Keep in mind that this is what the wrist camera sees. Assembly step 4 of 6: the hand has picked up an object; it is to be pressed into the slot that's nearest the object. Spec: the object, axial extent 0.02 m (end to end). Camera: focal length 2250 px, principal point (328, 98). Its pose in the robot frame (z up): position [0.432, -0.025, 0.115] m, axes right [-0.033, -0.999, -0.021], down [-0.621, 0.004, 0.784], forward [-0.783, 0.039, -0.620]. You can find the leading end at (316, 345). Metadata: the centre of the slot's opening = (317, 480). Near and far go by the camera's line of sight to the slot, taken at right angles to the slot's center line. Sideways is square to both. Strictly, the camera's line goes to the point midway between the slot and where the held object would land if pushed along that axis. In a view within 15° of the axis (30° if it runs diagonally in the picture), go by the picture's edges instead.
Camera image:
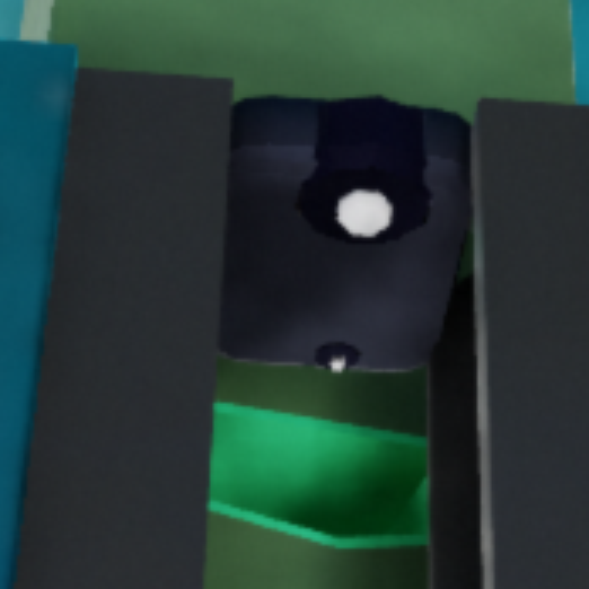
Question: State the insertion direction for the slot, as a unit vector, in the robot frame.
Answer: [-0.95, 0.32, 0.00]
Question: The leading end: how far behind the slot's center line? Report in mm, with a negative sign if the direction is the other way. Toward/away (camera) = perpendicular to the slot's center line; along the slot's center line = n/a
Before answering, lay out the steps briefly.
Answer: Leading end at (316, 345), slot at (317, 480)
Gap along the axis ≈ 5.4 mm
Pushed straight in, it lands at (289, 394)
Its miss has a component of 60.1 px away from the viewer
Scale that way ≈ 15.15 px/mm
Offset = 60.1 / 15.15 = 4.0 mm
Answer: 4.0
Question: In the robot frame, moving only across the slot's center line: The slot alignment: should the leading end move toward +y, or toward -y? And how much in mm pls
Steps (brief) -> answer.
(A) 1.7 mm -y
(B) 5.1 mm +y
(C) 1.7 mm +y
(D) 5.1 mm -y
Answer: Move to the right ≈ 3.8 mm, along [-0.29, -0.86, 0.42]
Move away from the viewer ≈ -4.0 mm, along [-0.13, -0.39, -0.91]
y: 3.8 × -0.86 + -4.0 × -0.39 = -1.7 mm
Answer: A
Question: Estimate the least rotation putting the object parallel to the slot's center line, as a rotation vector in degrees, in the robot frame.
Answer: [0, -1, -11]
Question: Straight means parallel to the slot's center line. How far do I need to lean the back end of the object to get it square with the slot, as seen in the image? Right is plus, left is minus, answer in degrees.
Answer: 10°
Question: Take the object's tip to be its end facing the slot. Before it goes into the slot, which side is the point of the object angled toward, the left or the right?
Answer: It's angled toward the right.
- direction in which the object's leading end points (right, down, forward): [-0.10, 0.63, 0.77]
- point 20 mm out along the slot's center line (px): (433, 290)
